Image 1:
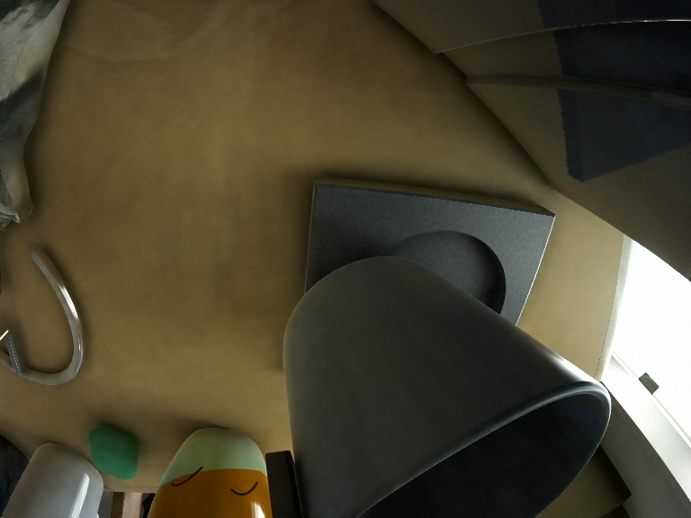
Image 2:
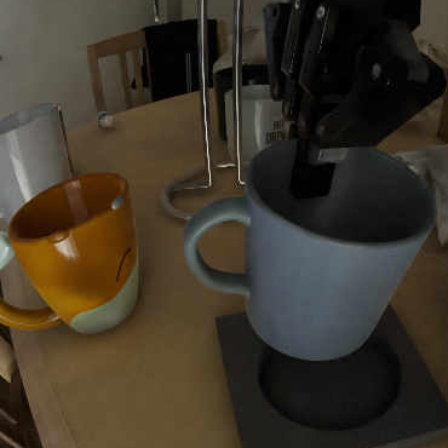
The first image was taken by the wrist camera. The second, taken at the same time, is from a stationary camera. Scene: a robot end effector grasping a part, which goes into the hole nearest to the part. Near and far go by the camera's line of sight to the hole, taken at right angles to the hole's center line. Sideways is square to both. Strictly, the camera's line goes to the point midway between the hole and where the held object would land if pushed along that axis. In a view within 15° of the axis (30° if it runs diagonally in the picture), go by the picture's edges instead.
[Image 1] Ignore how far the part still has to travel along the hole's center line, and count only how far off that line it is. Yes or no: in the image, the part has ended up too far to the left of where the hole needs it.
Yes

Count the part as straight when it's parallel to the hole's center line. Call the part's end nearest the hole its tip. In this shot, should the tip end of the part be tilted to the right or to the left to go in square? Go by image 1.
It should be tilted to the right.

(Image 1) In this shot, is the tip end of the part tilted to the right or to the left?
It's tilted to the left.

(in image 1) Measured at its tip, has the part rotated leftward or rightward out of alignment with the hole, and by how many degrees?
Leftward, 10°

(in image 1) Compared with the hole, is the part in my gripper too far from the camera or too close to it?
It's too close to the camera.
